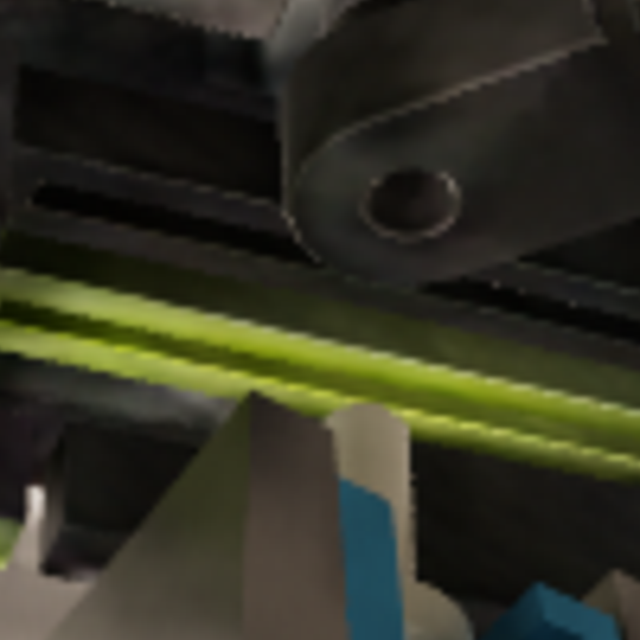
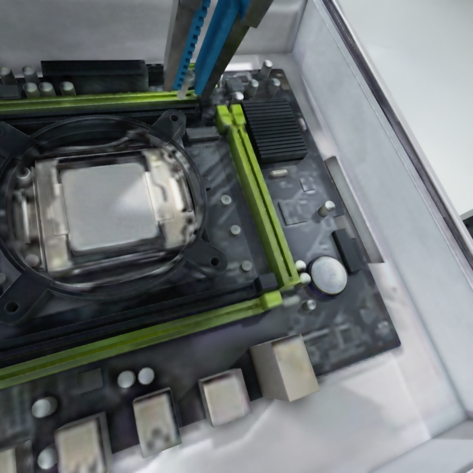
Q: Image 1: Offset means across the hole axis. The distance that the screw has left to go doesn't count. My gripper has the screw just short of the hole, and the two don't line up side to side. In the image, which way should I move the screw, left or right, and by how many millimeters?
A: Right, 3 mm
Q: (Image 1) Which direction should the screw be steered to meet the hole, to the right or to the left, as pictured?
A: It should be steered to the right.
